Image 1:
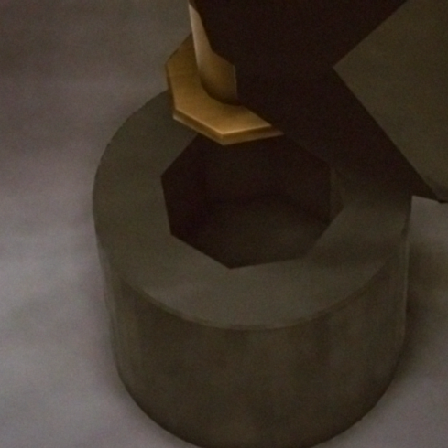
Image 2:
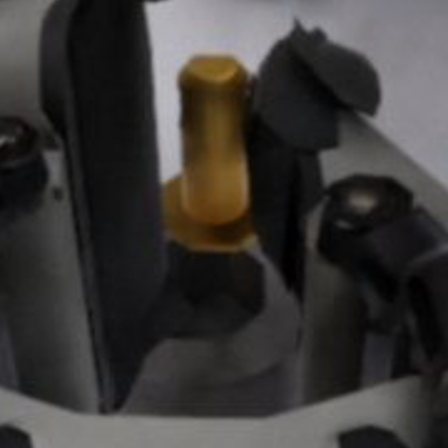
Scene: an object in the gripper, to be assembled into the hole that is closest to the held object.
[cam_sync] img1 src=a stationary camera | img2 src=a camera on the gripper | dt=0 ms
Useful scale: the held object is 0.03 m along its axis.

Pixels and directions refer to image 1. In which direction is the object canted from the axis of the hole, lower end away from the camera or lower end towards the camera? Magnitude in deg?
Away, 1°

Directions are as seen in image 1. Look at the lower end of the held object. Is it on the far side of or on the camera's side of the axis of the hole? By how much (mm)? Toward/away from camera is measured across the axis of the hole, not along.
Far side, 2.5 mm

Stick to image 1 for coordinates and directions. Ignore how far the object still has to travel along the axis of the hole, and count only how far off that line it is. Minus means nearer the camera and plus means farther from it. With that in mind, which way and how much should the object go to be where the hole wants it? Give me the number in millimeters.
-2.5 mm

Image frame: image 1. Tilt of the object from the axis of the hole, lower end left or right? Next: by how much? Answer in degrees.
Right, 3°

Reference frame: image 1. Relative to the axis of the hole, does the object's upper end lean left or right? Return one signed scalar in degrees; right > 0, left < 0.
-3

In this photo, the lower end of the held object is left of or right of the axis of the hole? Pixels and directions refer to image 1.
Left

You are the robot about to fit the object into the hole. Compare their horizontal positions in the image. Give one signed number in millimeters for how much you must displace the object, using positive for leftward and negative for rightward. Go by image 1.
-0.6 mm
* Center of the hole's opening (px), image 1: [251, 192]
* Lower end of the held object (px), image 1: [241, 83]
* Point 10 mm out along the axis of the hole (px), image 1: [249, 146]
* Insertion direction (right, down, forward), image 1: [0.04, 0.52, 0.86]
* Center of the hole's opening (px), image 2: [200, 285]
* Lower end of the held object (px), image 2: [215, 211]
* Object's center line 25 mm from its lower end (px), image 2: [213, 89]
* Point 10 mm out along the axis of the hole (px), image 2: [199, 249]
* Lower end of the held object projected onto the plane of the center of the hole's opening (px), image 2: [215, 284]
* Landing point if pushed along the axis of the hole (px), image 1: [245, 176]
